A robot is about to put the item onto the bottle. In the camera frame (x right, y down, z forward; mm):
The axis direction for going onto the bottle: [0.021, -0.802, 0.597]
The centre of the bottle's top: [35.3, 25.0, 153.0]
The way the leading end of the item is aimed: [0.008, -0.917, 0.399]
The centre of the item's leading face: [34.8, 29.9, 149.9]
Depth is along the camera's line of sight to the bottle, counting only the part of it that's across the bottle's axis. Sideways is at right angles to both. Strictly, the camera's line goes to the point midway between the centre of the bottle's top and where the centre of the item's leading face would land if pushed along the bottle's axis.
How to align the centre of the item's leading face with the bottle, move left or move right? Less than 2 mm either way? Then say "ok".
ok
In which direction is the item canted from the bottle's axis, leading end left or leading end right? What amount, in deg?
right, 2°
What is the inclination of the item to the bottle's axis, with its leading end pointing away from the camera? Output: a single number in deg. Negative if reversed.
-13
